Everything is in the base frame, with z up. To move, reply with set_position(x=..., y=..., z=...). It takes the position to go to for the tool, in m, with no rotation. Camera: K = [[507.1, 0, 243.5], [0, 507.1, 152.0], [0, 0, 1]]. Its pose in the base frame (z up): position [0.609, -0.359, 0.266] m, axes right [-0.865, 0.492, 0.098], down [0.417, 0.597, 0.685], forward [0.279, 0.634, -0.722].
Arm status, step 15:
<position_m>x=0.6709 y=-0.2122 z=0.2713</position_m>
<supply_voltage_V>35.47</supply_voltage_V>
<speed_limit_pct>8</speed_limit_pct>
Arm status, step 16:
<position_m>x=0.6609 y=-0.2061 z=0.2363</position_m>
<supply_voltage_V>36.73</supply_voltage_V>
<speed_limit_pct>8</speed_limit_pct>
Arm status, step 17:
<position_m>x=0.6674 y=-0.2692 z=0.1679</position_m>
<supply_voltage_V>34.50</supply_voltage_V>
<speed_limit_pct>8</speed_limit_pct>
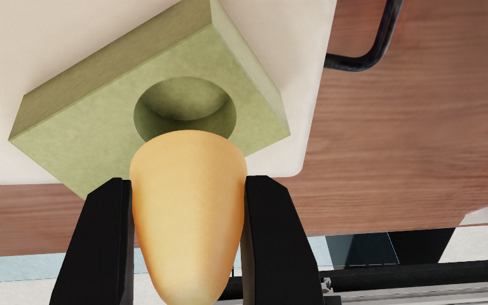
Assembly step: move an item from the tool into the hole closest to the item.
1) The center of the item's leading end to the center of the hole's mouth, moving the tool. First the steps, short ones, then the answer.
Now at x=0.6674 y=-0.2692 z=0.1679
Move by x=0.0029 y=0.0032 z=-0.0291
x: 0.6674 + 0.0029 = 0.6703
y: -0.2692 + 0.0032 = -0.2660
z: 0.1679 - 0.0291 = 0.1388
So: set_position(x=0.6703, y=-0.2660, z=0.1388)

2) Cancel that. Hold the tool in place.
set_position(x=0.6674, y=-0.2692, z=0.1679)

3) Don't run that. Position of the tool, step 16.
x=0.6609 y=-0.2061 z=0.2363

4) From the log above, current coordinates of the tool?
x=0.6674 y=-0.2692 z=0.1679
